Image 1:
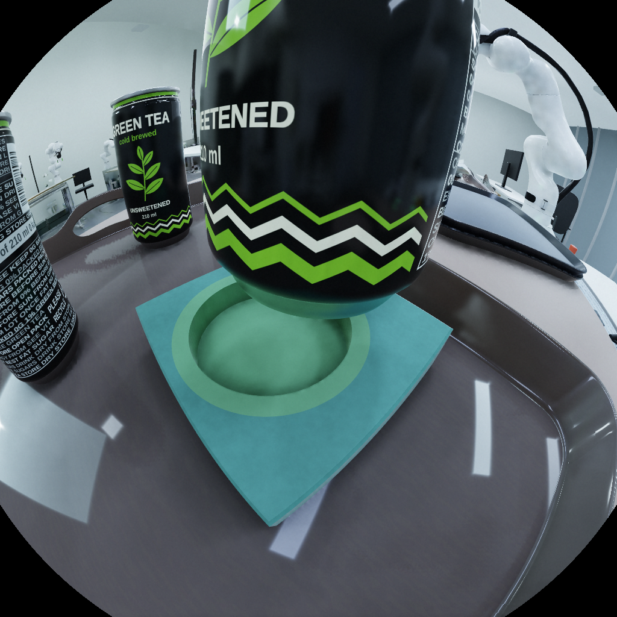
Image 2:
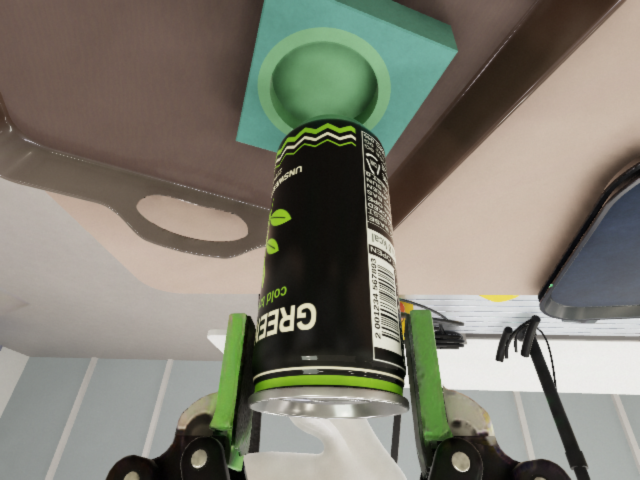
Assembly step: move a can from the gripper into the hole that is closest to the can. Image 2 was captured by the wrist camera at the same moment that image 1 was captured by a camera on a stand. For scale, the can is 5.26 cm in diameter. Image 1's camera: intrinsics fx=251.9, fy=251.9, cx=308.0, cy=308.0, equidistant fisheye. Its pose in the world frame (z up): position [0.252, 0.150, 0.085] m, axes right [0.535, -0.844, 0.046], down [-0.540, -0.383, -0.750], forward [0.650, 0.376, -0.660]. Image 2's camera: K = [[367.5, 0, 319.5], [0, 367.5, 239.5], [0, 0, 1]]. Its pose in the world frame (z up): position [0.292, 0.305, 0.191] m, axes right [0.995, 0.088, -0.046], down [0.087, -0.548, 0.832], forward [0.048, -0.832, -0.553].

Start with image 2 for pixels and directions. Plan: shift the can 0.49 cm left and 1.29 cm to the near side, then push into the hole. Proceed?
Yes. It's already straight, so go ahead.
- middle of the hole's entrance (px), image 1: (269, 322)
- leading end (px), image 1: (315, 263)
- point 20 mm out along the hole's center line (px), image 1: (265, 271)
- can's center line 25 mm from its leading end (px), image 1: (326, 168)
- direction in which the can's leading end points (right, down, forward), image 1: [-0.09, 0.75, 0.65]
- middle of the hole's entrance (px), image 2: (323, 95)
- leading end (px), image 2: (330, 148)
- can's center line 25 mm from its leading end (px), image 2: (330, 187)
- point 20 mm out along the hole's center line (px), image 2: (322, 121)
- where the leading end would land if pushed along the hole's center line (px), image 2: (332, 117)
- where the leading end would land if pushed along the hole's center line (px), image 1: (310, 328)
